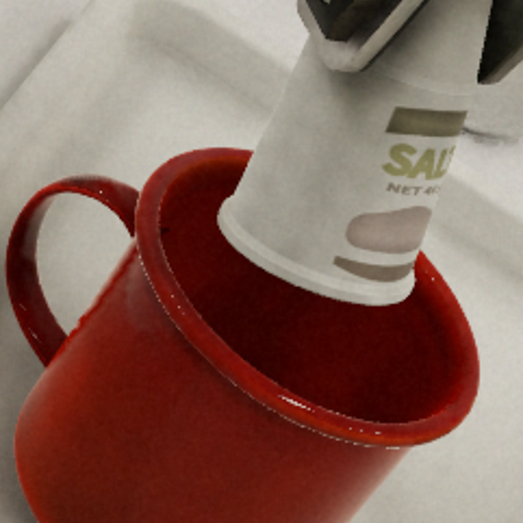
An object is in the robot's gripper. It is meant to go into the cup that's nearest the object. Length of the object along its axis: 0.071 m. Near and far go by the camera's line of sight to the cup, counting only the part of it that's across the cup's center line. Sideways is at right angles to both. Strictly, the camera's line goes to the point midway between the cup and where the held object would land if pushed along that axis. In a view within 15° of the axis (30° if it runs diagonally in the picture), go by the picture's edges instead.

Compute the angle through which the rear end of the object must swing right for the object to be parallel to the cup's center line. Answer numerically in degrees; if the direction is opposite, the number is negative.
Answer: 13
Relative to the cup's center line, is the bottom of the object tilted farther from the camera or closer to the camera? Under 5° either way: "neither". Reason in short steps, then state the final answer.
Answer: If it were straight, the object would be seen about 59° from end-on
It's seen about 70° from end-on
Its rear end leans 70 - 59 = 11° farther from the camera, so its bottom points closer to the camera
Final answer: closer
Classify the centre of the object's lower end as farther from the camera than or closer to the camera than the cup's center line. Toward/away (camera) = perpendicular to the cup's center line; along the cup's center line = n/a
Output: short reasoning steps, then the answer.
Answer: Bottom at (314, 252), cup at (319, 285)
Gap along the axis ≈ 15.3 mm
Pushed straight in, it lands at (279, 300)
Its miss has a component of 35.8 px closer to the camera
Scale that way ≈ 2.37 px/mm
Offset = 35.8 / 2.37 = 15.1 mm
Final answer: closer
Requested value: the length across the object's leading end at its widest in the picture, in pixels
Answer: 208 px
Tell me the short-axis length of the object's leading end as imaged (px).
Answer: 73 px
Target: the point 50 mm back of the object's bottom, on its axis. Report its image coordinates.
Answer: (399, 47)
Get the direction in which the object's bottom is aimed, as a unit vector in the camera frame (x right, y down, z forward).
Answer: [-0.36, 0.88, 0.31]
